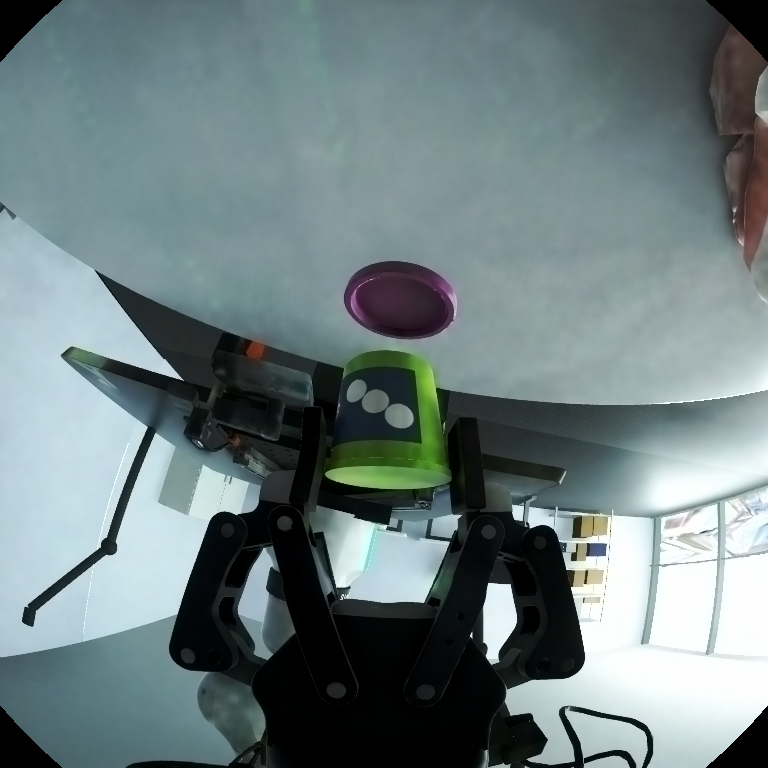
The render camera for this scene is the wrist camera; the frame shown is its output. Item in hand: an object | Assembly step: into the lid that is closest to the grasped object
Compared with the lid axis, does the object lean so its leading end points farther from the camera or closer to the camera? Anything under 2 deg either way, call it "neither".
neither

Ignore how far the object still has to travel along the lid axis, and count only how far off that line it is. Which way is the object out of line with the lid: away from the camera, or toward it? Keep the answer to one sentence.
It is out of line away from the camera.

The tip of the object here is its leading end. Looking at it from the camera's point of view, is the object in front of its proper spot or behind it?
behind
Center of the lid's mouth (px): x=398, y=310
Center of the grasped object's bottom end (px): x=388, y=371
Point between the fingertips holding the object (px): x=390, y=415
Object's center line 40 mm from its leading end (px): x=384, y=463
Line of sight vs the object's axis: 61.3 deg
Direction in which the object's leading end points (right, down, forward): [0.04, -0.89, 0.45]
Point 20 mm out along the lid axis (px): x=390, y=347
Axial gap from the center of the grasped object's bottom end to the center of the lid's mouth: 0.0264 m
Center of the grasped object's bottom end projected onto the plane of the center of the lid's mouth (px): x=398, y=322
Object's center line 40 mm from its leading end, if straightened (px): x=369, y=461
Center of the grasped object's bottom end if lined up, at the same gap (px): x=387, y=360
